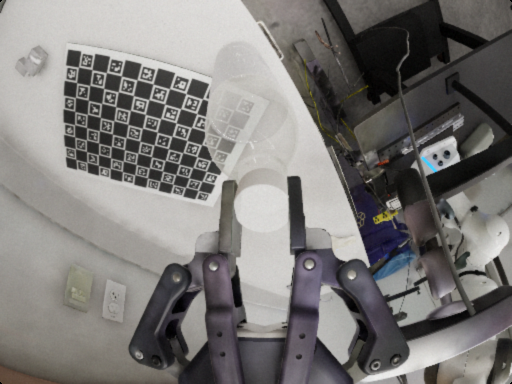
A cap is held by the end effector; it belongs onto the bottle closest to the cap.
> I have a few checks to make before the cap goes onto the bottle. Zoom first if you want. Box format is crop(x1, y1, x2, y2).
crop(210, 140, 320, 250)
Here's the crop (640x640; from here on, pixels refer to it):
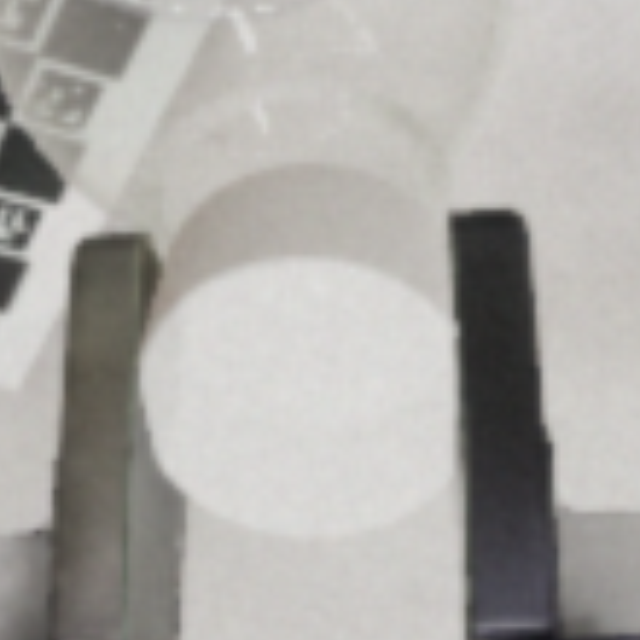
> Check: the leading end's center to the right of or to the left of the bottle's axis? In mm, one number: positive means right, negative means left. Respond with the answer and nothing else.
0.1
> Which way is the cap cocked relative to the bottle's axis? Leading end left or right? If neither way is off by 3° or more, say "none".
right
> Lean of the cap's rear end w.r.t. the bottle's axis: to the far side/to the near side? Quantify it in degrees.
near side, 19°
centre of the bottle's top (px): [296, 218]
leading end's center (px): [313, 303]
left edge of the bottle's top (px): [136, 249]
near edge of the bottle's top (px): [272, 94]
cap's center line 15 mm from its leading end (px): [306, 393]
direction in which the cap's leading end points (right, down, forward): [0.07, -0.51, 0.86]
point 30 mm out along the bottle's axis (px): [341, 461]
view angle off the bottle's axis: 45°
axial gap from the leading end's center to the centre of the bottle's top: 11.2 mm
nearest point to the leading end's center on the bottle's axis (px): [311, 300]
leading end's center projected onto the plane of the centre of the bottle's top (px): [297, 221]
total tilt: 20°
